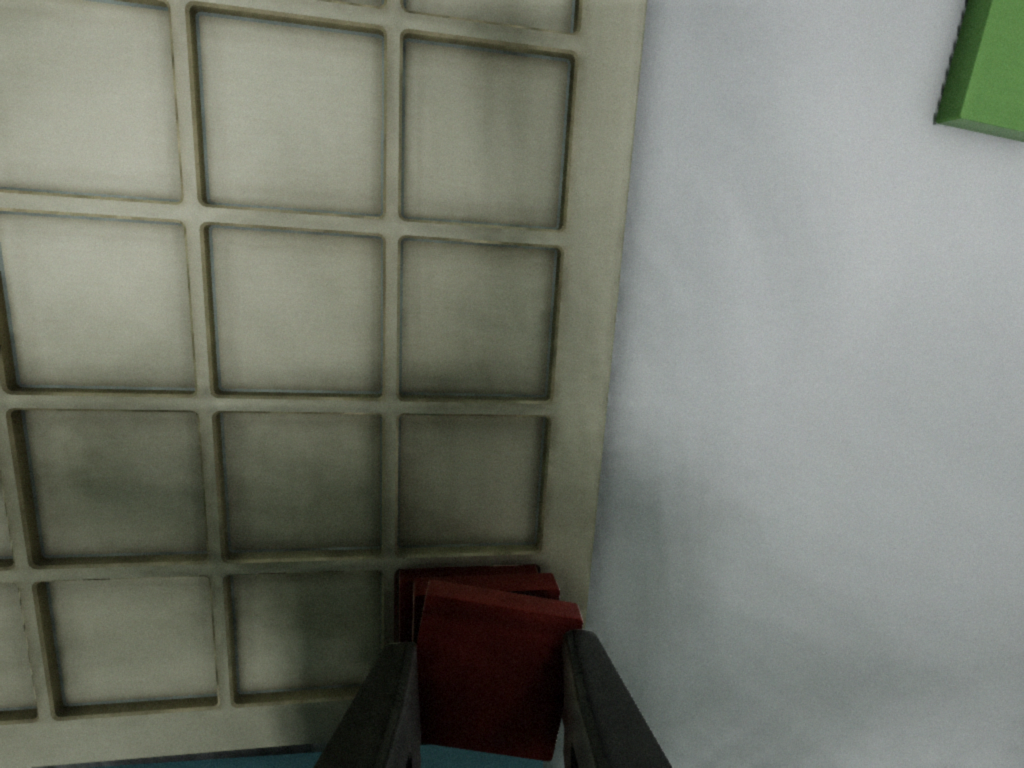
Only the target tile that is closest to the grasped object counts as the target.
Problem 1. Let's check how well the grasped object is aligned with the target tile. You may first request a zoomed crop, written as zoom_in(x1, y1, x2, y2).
zoom_in(290, 478, 580, 768)
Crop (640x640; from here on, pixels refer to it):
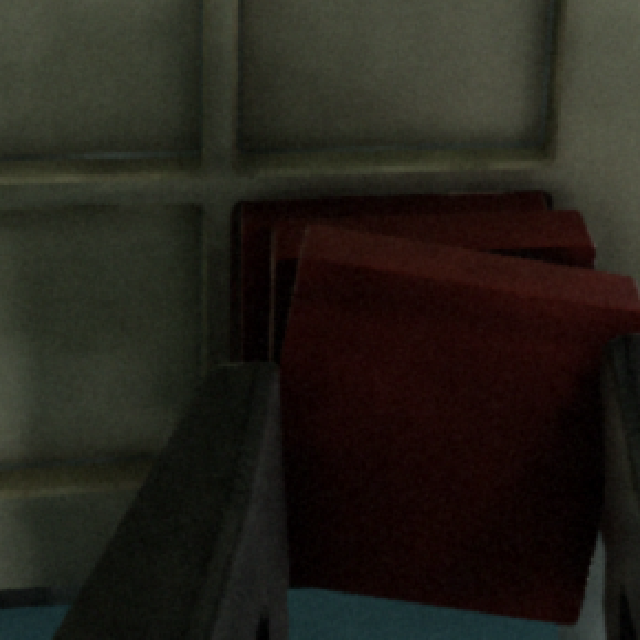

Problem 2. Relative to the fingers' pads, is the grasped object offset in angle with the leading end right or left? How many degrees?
0 degrees

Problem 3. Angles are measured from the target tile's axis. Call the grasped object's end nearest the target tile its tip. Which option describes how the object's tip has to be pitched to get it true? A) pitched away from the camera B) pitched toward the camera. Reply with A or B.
B

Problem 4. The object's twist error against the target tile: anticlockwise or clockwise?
The twist error is clockwise.

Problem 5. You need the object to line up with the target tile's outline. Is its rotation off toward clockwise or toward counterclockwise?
It's off toward clockwise.

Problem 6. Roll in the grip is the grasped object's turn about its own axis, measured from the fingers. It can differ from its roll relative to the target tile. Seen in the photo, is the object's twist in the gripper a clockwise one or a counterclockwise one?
It's a clockwise twist.

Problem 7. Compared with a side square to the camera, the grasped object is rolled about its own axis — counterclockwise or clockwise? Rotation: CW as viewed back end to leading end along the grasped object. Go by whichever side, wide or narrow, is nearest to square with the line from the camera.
clockwise

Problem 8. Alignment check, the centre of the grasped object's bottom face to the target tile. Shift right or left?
left

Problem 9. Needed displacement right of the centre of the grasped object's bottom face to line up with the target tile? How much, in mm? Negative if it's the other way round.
-0.7

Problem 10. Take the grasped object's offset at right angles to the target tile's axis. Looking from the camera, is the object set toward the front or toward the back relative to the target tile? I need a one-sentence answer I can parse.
It is set toward the front.

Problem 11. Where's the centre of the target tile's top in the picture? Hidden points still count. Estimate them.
(431, 392)

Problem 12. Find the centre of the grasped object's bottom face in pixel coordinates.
(442, 402)

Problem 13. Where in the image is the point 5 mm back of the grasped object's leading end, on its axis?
(442, 444)

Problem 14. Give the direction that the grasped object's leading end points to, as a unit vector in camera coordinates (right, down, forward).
[-0.04, -0.14, 0.99]

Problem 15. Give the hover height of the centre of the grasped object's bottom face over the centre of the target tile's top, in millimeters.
4.0 mm

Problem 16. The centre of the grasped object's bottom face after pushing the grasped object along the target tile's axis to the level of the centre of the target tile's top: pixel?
(435, 367)
